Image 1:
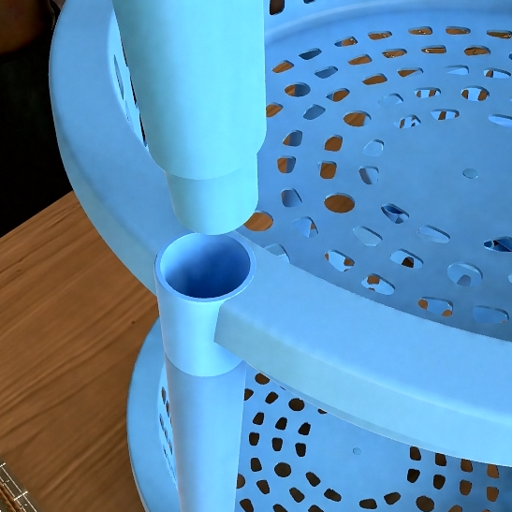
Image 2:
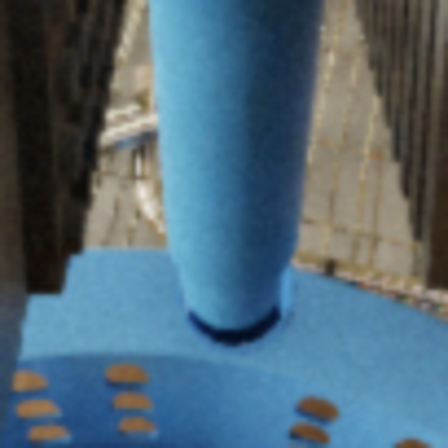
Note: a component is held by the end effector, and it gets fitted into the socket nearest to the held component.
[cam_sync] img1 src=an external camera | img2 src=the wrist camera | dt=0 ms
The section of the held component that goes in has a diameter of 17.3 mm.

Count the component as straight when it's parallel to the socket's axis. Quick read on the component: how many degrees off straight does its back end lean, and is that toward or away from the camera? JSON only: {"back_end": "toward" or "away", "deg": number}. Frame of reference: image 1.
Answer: {"back_end": "toward", "deg": 8}

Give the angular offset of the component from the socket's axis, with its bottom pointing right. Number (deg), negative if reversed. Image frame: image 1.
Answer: 6

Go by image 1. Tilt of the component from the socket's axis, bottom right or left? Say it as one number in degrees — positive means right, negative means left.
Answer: 6

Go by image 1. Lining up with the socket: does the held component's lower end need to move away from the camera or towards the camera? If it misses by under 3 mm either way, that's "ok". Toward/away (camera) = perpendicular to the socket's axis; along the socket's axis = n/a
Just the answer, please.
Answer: ok

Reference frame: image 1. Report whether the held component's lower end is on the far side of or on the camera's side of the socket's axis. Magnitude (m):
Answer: far side, 0.002 m
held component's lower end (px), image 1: [215, 202]
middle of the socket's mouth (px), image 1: [205, 263]
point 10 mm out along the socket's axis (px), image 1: [204, 230]
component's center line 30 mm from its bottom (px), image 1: [198, 80]
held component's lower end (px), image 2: [232, 279]
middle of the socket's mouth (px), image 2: [236, 288]
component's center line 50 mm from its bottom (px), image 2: [235, 121]
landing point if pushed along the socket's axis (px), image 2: [231, 303]
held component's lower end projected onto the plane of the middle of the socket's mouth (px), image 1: [214, 257]

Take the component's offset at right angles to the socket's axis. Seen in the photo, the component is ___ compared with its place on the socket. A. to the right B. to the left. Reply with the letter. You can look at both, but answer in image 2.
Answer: B
